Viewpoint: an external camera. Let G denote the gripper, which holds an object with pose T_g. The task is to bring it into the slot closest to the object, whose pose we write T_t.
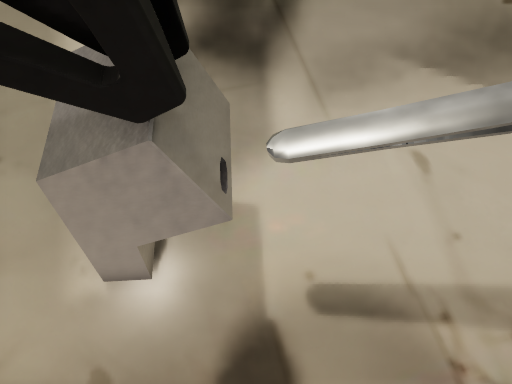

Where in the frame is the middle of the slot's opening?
(223, 175)
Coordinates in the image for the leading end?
(267, 149)
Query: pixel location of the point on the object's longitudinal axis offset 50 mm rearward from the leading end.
(442, 119)
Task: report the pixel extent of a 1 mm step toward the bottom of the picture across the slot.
3.2
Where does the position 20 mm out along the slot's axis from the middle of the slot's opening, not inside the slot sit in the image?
(284, 156)
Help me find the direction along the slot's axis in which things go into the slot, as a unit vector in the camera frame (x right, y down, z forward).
[-0.91, 0.27, 0.32]
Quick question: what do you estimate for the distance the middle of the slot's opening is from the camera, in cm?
14.6 cm
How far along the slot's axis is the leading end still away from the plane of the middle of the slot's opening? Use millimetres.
16.0 mm
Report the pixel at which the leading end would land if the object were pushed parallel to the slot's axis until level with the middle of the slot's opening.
(219, 164)
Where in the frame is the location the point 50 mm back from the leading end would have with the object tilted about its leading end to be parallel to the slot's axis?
(442, 92)
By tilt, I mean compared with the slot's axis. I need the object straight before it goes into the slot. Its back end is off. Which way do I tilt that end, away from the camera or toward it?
Toward the camera.
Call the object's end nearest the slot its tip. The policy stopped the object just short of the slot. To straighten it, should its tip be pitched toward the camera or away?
Its tip should be pitched away from the camera.
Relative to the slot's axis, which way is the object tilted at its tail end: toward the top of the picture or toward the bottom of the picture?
Down
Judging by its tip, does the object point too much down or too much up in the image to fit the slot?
up
